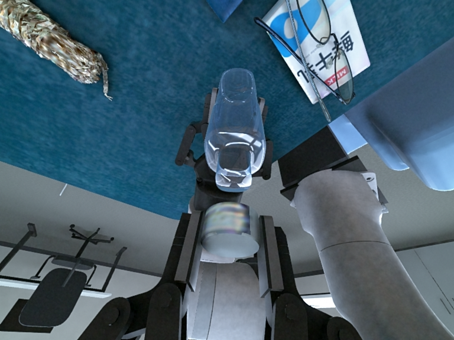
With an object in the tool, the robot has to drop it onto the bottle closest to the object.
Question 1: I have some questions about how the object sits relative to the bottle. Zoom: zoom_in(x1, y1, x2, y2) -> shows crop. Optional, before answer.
zoom_in(150, 150, 300, 300)
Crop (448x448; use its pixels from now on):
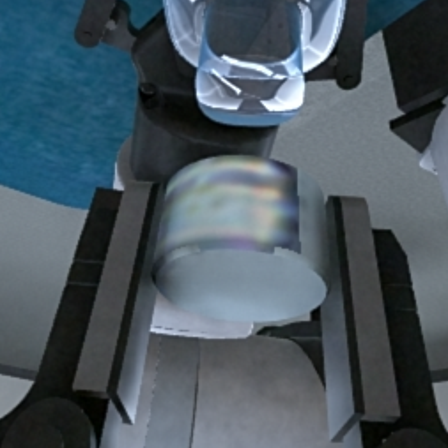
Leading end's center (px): (244, 202)
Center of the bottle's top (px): (249, 93)
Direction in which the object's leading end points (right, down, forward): [0.06, -0.69, 0.72]
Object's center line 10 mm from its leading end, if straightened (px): (242, 249)
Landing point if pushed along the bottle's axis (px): (248, 111)

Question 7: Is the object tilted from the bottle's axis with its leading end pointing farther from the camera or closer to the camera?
Farther

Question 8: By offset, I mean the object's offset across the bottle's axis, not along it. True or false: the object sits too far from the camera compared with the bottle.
True

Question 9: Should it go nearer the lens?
Yes
